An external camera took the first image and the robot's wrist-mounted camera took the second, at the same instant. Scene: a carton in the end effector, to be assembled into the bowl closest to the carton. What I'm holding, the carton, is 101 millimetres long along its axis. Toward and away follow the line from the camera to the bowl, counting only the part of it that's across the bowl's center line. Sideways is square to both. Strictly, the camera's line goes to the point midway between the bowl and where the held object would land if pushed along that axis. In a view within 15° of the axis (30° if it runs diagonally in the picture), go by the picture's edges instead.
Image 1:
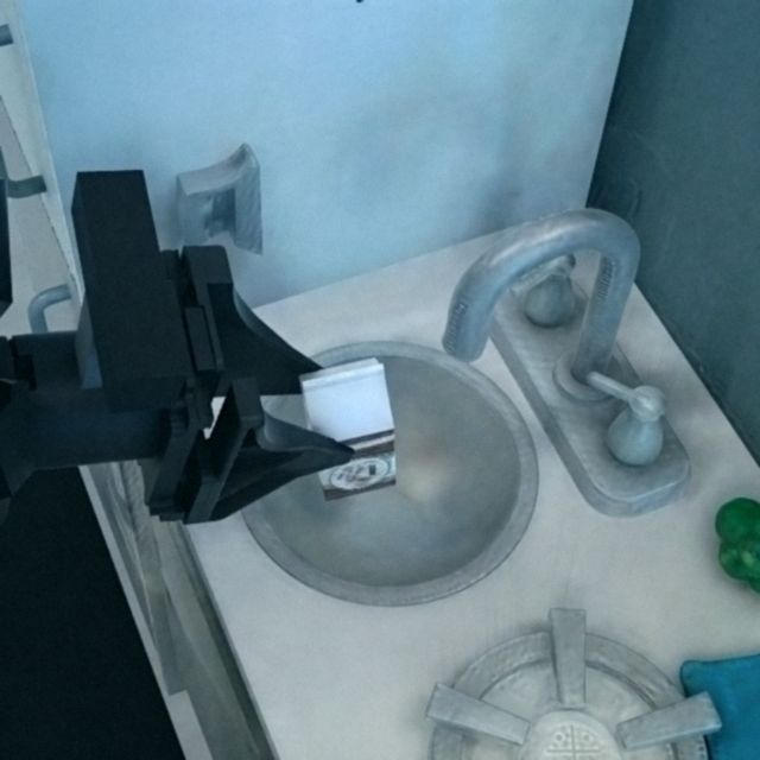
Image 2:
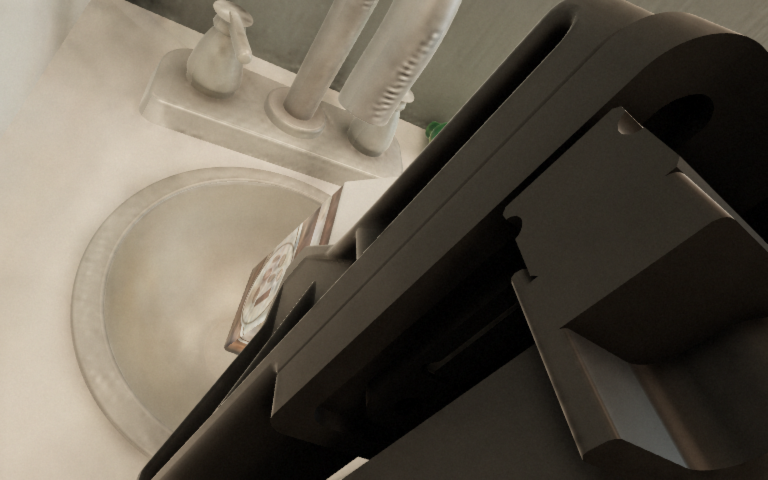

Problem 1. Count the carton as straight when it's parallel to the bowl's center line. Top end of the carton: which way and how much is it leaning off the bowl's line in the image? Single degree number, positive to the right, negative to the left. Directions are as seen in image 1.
-3°

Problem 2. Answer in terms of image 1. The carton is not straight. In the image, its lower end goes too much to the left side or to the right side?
right

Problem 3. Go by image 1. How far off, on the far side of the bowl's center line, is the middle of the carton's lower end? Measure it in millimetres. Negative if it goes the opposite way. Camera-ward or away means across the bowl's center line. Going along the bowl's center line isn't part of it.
-6

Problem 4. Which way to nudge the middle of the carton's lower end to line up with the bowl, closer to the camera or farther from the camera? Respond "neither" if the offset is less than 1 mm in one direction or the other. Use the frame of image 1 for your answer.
Farther

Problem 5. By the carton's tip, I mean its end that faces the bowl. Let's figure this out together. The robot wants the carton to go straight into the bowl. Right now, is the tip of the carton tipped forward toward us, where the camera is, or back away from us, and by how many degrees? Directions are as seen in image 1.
Back away from us, 9 degrees.
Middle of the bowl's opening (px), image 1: (386, 463)
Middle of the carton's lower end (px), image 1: (352, 459)
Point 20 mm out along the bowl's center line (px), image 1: (388, 443)
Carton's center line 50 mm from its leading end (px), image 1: (348, 420)
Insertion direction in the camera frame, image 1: [-0.04, 0.56, 0.83]
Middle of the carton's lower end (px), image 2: (280, 323)
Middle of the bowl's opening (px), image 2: (280, 298)
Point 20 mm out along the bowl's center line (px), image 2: (297, 277)
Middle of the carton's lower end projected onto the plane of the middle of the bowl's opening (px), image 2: (271, 334)
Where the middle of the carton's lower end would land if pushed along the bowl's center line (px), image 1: (351, 470)
